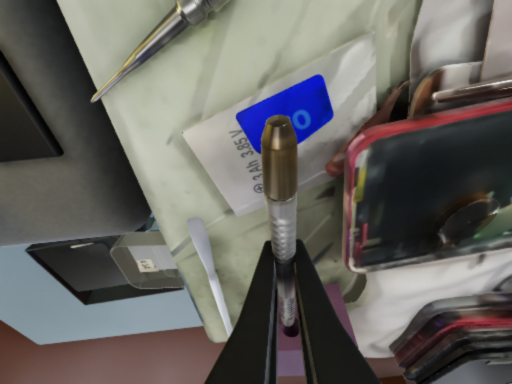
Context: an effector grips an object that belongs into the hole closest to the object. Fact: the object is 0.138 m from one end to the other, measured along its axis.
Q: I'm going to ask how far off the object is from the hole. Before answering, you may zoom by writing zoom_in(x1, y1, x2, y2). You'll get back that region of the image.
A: zoom_in(240, 270, 340, 370)
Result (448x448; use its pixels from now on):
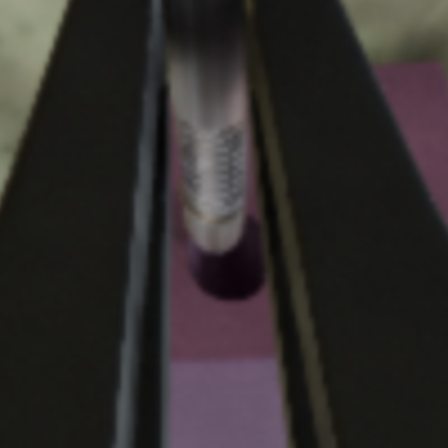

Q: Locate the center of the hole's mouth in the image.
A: (229, 253)

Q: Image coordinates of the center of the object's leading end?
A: (215, 230)

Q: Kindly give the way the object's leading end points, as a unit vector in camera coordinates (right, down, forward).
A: [0.12, 0.67, 0.73]

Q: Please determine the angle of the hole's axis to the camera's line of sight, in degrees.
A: 23

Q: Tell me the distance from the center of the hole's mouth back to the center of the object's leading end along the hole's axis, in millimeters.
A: 2.9

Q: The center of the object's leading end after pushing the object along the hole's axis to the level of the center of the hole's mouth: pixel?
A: (216, 240)

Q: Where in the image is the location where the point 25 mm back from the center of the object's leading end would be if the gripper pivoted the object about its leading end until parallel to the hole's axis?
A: (205, 134)

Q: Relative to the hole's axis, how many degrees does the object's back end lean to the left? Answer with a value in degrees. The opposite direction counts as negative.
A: -1

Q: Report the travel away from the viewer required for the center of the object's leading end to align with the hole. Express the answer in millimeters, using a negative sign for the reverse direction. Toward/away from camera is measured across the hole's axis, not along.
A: -1.8

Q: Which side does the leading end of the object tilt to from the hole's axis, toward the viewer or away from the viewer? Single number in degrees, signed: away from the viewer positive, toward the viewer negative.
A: 11

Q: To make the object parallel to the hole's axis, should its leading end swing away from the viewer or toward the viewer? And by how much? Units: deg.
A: 11 degrees toward
